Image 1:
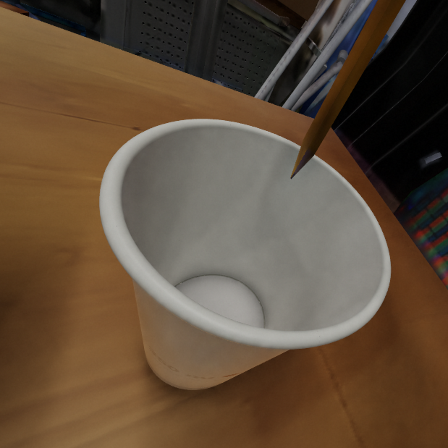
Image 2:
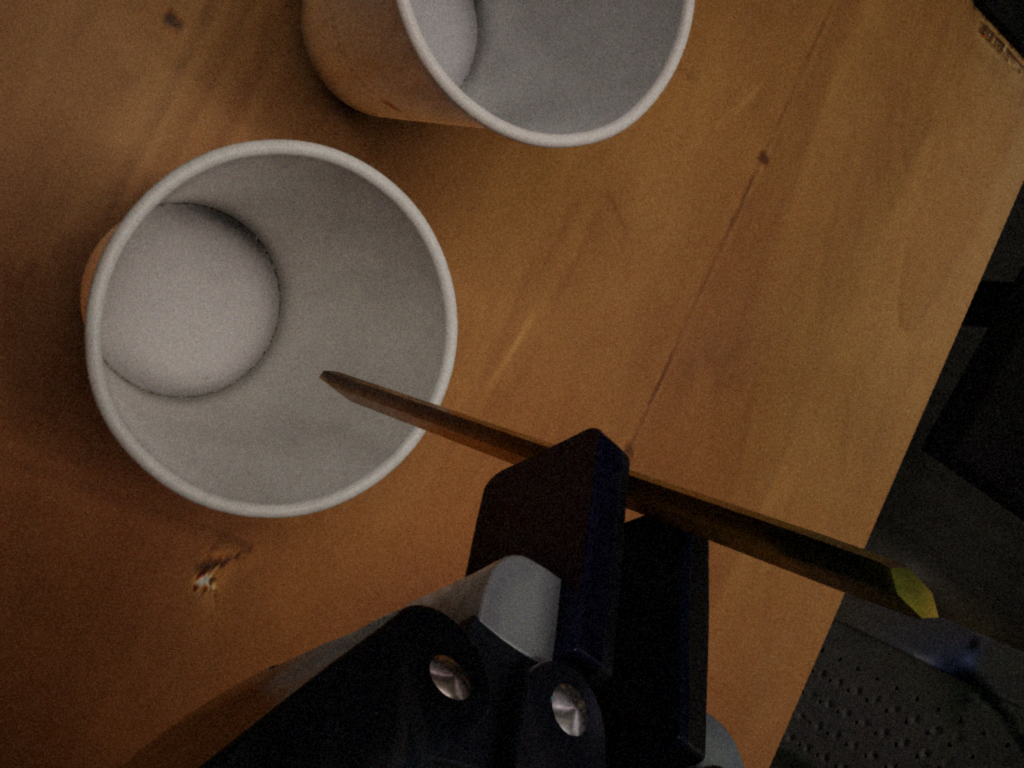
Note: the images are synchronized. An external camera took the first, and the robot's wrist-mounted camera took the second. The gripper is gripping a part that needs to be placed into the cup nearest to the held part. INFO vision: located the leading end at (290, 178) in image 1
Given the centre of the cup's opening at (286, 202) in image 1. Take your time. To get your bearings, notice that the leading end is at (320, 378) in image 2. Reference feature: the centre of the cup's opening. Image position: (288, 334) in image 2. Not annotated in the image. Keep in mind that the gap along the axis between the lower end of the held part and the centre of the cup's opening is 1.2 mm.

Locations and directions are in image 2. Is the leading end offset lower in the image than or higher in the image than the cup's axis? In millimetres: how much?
7.1 mm lower

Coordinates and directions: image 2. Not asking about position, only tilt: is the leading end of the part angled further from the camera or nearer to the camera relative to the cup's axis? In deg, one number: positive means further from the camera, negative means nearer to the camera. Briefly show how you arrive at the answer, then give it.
If it were straight, the part would be seen about 21° from end-on
It's seen about 22° from end-on
Its rear end leans 22 - 21 = 1° further from the camera, so its leading end points nearer to the camera
Answer: -1

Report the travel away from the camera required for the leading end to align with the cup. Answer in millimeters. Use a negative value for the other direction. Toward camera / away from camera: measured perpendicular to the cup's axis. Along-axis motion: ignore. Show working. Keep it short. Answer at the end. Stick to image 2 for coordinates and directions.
Image 2: leading end at (320, 378), cup at (288, 334)
Image 1: leading end at (290, 178), cup at (286, 202)
Let g be the gap along the axis, d the offset away from image 2's camera, and s the offset downward in image 2
s ≈ 7.1 mm
In image 2 it looks 10.2 mm out along the axis: 0.33 g + 0.94 d - 0.04 s = 10.2
In image 1 it looks 8.5 mm out along the axis: 0.79 g + 0.41 d + 0.46 s = 8.5
Solving: g = 1.0 mm, d = 10.8 mm
Answer: -10.8

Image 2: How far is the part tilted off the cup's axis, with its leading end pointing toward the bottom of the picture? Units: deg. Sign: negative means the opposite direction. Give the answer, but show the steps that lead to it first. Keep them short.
Leading end at (320, 378)
50 mm back along its center line: (408, 409)
If it were straight, that would be at (406, 411)
The difference has a component of 2.3 px toward the top of the picture
At about 5.03 px/mm, that's 2.3 / 5.03 = 0.5 mm
Its rear end leans asin(0.5 / 50) = 1° that way, so its leading end points toward the bottom of the picture
Answer: 1
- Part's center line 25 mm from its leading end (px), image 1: (323, 119)
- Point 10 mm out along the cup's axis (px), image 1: (299, 180)
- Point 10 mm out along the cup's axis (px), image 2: (302, 339)
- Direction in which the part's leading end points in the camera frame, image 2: [-0.50, -0.13, 0.86]
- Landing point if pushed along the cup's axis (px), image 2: (318, 377)
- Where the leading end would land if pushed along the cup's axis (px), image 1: (289, 180)

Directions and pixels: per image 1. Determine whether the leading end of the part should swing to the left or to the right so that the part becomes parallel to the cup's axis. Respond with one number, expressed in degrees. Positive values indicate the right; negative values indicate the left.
-1

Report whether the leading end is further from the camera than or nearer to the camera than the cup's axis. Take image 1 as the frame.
Further

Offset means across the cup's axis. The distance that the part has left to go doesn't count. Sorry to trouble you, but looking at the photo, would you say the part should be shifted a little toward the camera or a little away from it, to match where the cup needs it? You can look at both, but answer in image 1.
toward
